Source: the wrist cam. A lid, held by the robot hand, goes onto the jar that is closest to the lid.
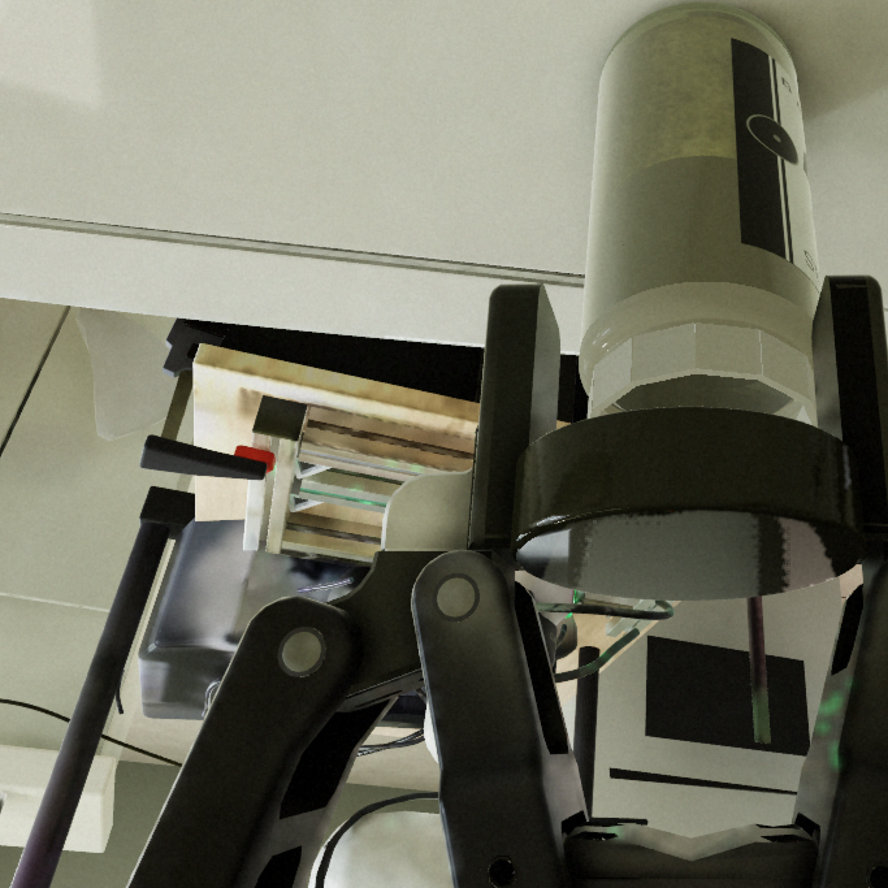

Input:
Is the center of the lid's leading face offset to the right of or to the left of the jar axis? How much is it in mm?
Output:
Left, 2.7 mm

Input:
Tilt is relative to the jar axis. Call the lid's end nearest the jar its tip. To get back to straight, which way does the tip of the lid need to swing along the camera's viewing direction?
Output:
Away from the camera

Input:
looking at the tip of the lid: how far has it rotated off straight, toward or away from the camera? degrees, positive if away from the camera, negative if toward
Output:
-9°

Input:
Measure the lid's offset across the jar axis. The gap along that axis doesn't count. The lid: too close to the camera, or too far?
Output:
Too close
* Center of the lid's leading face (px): (685, 475)
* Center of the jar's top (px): (703, 437)
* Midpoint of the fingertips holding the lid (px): (685, 296)
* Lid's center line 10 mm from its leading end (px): (686, 549)
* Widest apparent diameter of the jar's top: 236 px
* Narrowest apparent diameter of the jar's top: 123 px
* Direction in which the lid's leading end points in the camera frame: [0.00, -0.90, 0.43]
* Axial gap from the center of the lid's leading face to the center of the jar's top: 19.1 mm
